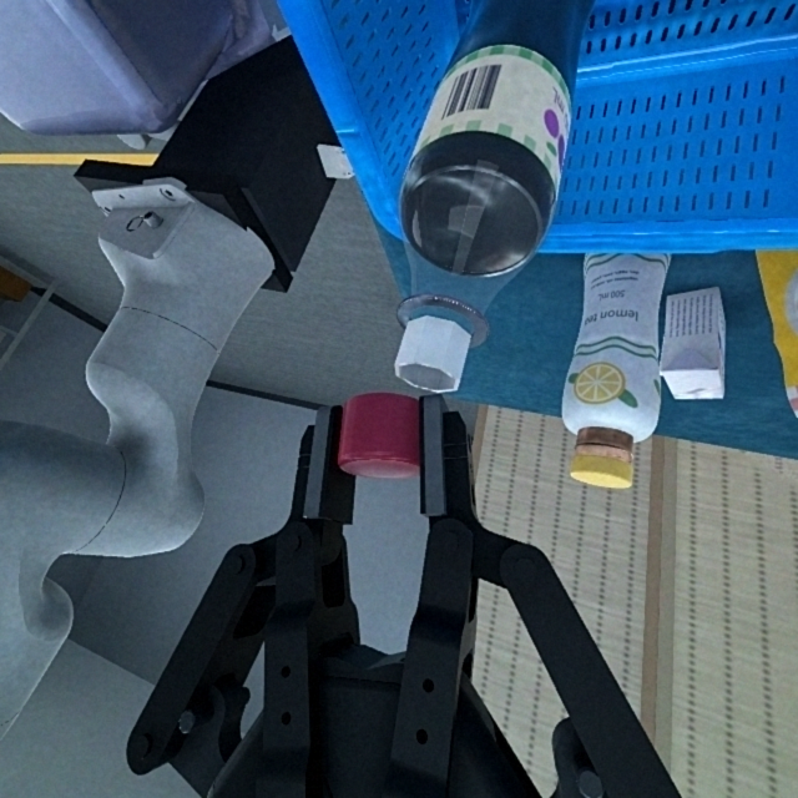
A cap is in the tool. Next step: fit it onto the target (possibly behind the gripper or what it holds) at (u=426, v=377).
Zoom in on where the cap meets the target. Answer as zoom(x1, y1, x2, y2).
zoom(260, 280, 480, 500)
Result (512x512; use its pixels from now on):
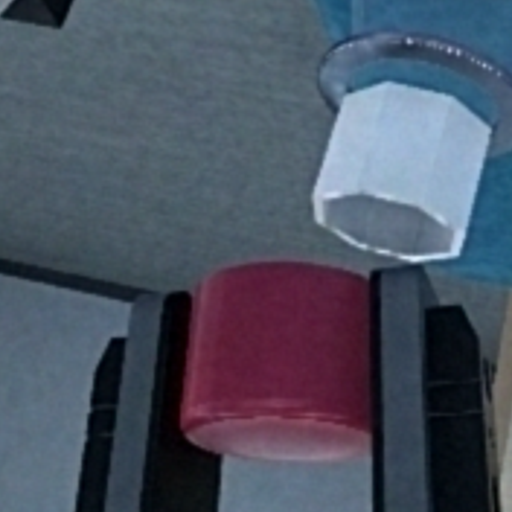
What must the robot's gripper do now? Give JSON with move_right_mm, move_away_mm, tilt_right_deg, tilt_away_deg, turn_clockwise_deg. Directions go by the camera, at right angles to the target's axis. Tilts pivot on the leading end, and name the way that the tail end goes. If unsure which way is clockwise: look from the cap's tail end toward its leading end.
{"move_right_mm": 10.1, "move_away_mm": -4.5, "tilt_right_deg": -13, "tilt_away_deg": 7, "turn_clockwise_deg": 0}
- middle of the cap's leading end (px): (293,304)
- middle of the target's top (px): (387,227)
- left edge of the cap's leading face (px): (193,296)
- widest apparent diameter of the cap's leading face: 199 px
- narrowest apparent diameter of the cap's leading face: 77 px
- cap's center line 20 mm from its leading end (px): (285,436)
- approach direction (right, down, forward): [0.28, -0.91, 0.31]
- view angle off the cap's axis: 67.3°
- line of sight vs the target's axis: 68.0°
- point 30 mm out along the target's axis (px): (332,421)
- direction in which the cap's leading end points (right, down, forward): [0.04, -0.91, 0.42]
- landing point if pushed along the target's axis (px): (319,218)
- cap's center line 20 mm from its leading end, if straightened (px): (253,434)
